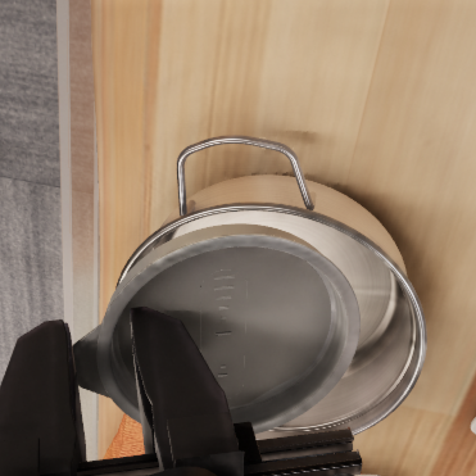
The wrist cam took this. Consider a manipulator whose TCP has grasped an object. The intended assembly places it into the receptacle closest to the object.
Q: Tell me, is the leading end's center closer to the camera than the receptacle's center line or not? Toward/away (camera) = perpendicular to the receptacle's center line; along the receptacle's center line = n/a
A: Yes
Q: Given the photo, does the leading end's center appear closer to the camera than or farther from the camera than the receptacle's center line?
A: Closer
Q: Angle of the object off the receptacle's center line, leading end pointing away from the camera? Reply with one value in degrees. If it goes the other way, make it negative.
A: +4
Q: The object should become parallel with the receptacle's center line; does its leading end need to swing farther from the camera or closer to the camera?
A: Closer
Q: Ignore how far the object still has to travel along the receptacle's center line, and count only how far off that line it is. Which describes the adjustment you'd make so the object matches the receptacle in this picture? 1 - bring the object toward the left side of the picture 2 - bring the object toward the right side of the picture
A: 2
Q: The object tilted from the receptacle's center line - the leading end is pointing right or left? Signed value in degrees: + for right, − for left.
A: -20
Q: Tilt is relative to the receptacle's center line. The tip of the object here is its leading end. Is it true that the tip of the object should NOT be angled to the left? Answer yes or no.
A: yes
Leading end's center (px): (225, 327)
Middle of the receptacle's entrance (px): (263, 341)
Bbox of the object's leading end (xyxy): [102, 222, 343, 413]
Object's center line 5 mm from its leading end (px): (228, 340)
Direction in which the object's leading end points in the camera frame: [-0.15, -0.61, 0.78]
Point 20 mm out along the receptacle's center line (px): (254, 386)
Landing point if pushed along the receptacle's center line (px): (246, 249)
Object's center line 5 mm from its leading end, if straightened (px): (221, 340)
